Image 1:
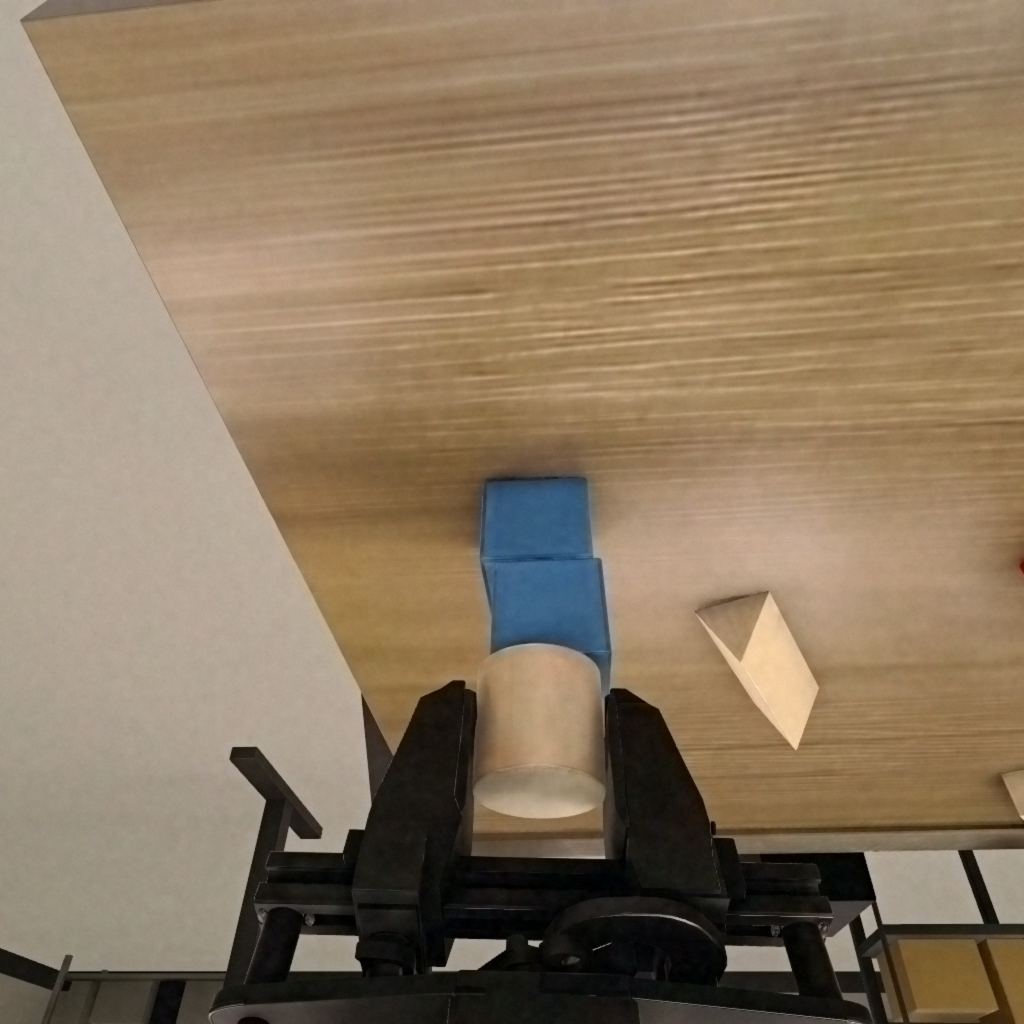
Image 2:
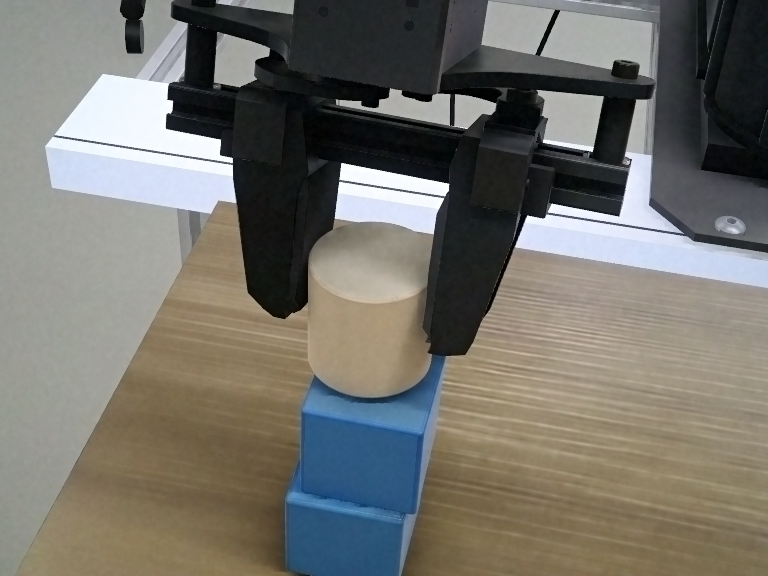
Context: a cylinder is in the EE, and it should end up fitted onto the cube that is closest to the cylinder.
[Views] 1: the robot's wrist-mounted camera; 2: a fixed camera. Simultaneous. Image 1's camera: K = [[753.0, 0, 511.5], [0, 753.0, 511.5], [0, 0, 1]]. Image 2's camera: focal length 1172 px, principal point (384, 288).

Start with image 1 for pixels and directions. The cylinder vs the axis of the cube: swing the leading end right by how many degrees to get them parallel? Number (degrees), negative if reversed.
-1

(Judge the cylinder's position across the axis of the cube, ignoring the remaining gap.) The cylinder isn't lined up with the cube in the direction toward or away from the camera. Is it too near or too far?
Too near
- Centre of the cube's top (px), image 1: (552, 683)
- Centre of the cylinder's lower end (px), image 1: (539, 674)
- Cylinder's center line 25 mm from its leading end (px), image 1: (538, 776)
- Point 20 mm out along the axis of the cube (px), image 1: (554, 761)
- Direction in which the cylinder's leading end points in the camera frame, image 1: [0.03, -0.75, 0.66]
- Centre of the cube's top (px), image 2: (375, 380)
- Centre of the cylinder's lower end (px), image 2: (369, 355)
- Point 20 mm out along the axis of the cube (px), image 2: (379, 315)
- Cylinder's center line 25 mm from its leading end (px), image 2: (372, 273)
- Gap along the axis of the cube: 1.2 mm
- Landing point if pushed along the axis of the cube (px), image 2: (369, 359)
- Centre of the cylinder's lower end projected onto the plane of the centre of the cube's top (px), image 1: (538, 670)

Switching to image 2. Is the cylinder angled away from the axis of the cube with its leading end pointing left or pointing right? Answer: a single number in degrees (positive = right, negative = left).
+1
